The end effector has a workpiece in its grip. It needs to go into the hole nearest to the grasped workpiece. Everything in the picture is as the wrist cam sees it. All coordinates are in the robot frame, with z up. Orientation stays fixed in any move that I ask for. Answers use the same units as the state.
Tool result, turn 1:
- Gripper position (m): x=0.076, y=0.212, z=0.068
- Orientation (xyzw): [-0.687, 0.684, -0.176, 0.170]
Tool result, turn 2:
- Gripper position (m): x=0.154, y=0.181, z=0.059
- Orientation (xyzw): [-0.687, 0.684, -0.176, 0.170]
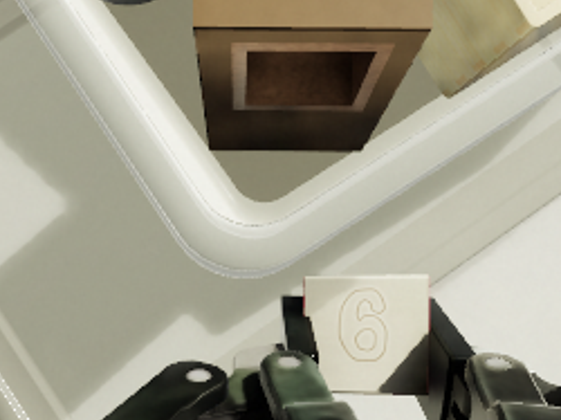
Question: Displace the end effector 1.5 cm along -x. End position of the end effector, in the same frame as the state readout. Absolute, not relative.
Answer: x=0.139, y=0.181, z=0.059
